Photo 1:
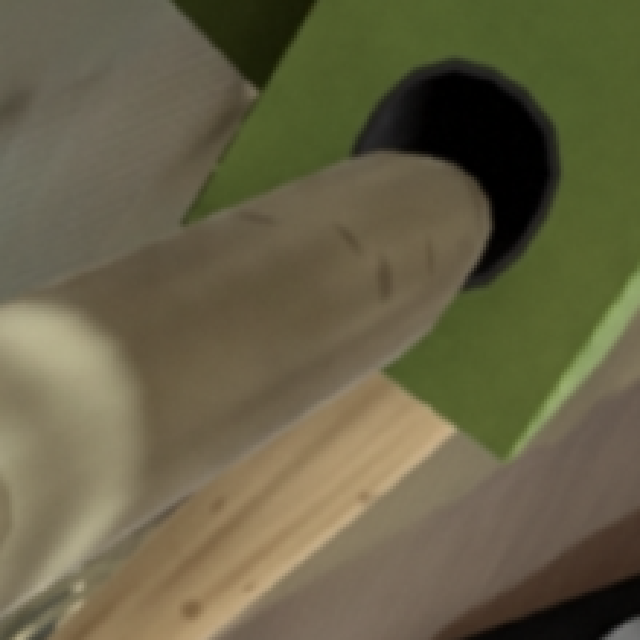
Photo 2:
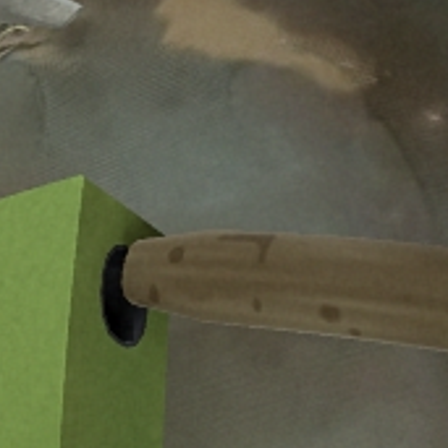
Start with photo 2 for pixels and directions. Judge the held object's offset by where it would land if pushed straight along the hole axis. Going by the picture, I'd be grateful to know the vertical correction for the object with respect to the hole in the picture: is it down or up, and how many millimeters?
Down, 5 mm
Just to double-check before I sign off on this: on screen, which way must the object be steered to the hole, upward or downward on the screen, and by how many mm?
Downward, 5 mm
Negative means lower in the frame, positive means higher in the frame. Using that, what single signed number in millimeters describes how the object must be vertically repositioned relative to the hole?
-5 mm
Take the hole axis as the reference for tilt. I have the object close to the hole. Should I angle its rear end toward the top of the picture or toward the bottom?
Top
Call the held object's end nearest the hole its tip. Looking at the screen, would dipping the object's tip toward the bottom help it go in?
Yes
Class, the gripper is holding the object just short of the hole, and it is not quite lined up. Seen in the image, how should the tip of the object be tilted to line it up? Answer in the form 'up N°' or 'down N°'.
down 9°
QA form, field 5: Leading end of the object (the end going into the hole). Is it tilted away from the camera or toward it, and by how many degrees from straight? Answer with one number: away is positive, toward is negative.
3°
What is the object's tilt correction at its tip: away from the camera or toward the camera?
The tip needs 3° toward the camera.
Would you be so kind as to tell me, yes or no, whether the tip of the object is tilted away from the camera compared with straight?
Yes
